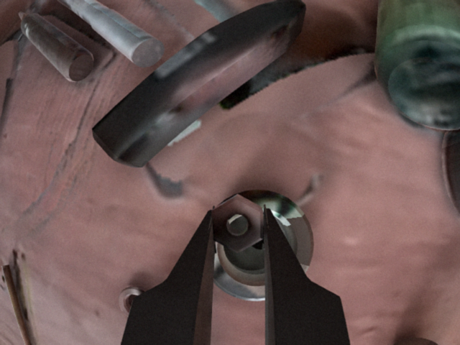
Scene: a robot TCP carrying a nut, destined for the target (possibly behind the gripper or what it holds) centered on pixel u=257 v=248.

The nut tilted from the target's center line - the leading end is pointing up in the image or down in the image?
up
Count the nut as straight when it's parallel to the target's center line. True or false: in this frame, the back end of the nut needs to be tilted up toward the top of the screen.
True
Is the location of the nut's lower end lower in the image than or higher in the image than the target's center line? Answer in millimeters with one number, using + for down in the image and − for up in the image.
-9.4
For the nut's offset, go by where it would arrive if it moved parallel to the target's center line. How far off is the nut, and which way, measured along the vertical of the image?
9.4 mm toward the top
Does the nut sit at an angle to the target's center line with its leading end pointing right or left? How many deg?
0°
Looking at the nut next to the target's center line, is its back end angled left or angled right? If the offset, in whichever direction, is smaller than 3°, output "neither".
neither
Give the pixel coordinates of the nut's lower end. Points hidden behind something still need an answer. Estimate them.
(238, 219)
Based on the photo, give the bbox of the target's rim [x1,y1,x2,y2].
[218, 208, 296, 285]
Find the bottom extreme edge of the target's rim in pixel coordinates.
(257, 285)
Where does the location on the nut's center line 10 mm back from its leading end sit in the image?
(237, 225)
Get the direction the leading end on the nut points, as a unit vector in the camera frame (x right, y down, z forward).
[0.06, 0.03, 1.00]
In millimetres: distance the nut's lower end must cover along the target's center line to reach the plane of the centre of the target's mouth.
Can't tell exactly from nearly end-on: about 0 to 7 mm. A look from the side would help.
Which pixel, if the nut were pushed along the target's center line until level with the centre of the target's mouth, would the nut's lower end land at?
(238, 219)
